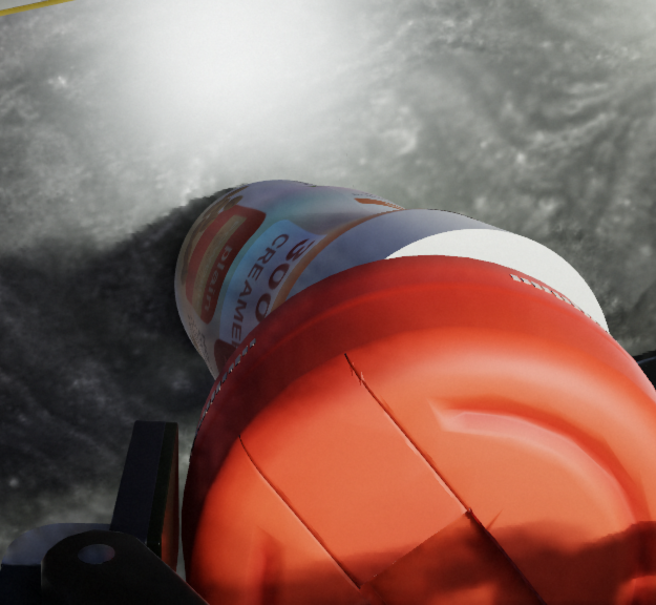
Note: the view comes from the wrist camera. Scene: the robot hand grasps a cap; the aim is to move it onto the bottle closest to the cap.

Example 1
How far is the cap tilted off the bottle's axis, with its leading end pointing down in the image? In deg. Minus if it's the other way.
-9
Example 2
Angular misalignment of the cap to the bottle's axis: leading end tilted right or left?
right
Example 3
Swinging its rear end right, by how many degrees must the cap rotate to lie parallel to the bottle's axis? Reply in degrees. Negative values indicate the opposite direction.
12
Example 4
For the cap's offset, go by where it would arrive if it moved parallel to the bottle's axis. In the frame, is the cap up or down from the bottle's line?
It's down from the line in the frame.
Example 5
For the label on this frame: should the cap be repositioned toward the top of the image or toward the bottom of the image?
Top
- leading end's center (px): [413, 474]
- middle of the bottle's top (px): [463, 397]
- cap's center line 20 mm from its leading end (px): [435, 541]
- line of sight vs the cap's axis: 30°
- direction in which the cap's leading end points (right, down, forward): [-0.01, -0.33, 0.94]
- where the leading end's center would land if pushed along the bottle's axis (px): [349, 418]
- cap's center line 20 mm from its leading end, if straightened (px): [465, 519]
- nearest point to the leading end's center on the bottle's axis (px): [546, 448]
